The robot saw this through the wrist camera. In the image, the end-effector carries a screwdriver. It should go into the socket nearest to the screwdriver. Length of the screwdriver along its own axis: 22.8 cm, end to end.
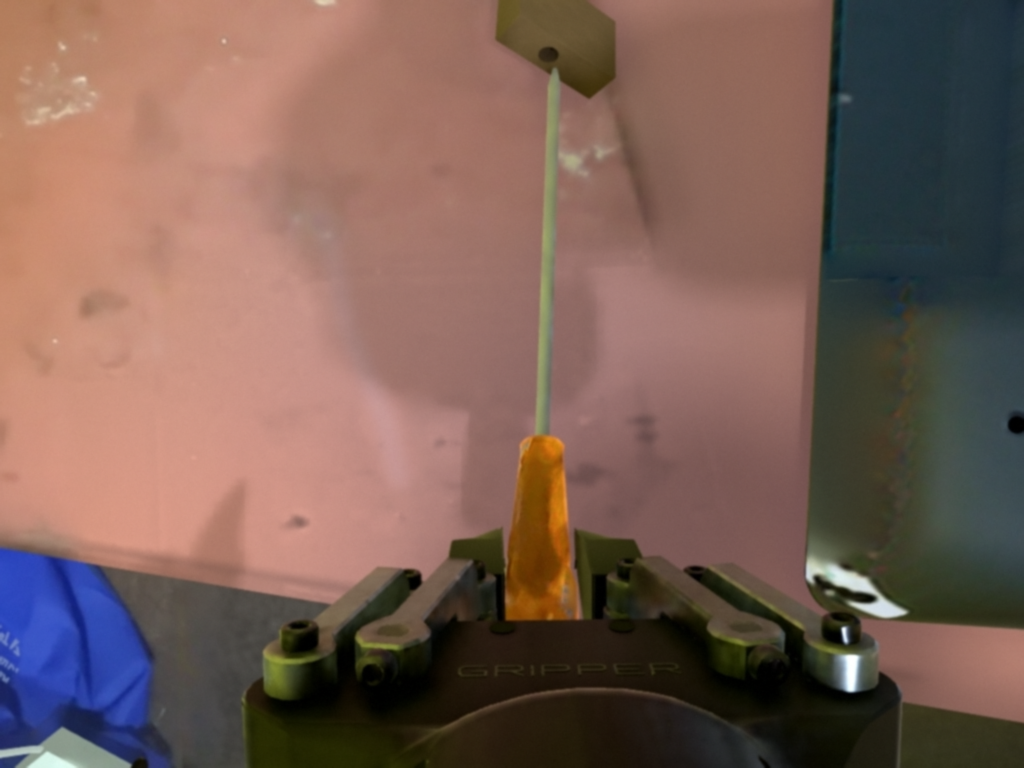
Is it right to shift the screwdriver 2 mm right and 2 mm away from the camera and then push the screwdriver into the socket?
Not yet. That move goes the wrong way. Move the screwdriver 2 mm left and 2 mm away from the camera. Then guide it straight in.

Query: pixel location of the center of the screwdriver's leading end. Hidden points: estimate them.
[554, 69]

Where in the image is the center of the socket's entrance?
[548, 54]

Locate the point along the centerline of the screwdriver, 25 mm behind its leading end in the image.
[552, 126]

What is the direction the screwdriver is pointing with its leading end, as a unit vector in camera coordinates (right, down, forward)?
[0.05, -0.93, 0.38]

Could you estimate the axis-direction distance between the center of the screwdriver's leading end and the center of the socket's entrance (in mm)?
8

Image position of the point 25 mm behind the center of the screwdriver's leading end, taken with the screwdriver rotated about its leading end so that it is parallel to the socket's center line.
[552, 124]

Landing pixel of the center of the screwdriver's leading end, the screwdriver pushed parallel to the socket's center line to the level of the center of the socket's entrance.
[555, 51]

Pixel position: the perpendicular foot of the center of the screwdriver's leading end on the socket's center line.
[547, 72]
